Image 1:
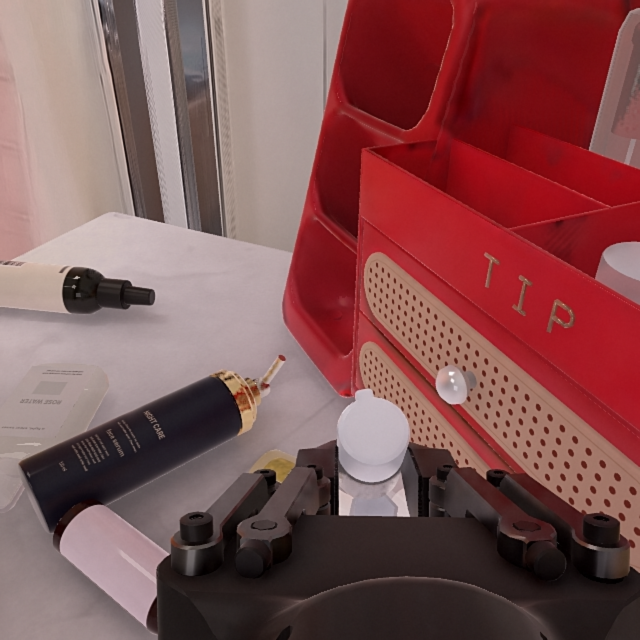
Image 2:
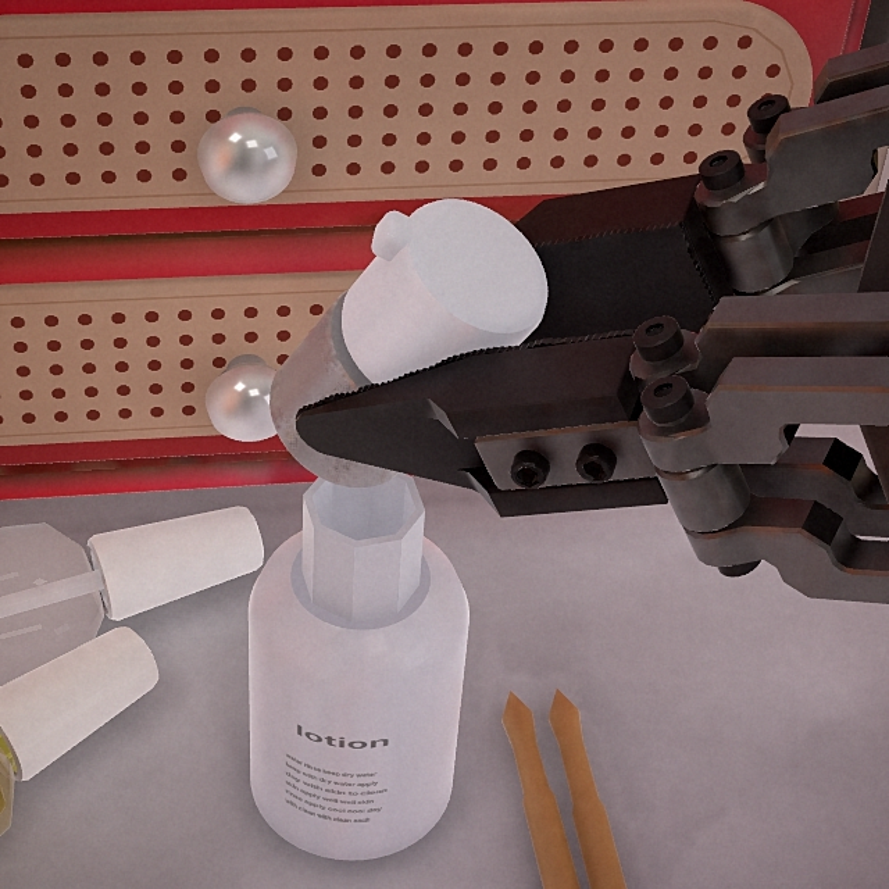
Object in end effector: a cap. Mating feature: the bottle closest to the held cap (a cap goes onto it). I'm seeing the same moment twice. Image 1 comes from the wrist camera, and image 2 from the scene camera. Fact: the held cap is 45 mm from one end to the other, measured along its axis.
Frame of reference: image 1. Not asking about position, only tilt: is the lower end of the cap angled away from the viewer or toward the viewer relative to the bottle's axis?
Away
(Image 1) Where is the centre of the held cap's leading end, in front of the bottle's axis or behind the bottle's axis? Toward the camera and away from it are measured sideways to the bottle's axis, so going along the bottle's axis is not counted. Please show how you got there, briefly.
Image 1: lower end at (367, 467), bottle at (373, 510)
Image 2: lower end at (338, 421), bottle at (364, 502)
Let g be the gap along the axis, d the offset away from image 1's camera, and s the offset to the right in image 1
s ≈ -3.7 mm
In image 1 it looks 15.6 mm out along the axis: 0.64 g + 0.77 d + 0.01 s = 15.6
In image 2 it looks -4.6 mm across the axis (right is positive): -0.91 d + 0.4 s = -4.6
Solving: g = 20.3 mm, d = 3.4 mm
Final answer: Behind
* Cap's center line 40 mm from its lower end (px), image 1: (372, 434)
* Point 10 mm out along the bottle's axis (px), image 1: (375, 493)
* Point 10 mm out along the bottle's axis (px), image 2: (366, 459)
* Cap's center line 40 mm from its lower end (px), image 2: (464, 282)
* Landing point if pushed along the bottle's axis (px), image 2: (335, 510)
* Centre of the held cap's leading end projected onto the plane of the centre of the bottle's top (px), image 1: (365, 502)
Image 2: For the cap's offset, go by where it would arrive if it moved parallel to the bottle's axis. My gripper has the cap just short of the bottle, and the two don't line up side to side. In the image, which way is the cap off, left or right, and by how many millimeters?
Left, 4.6 mm
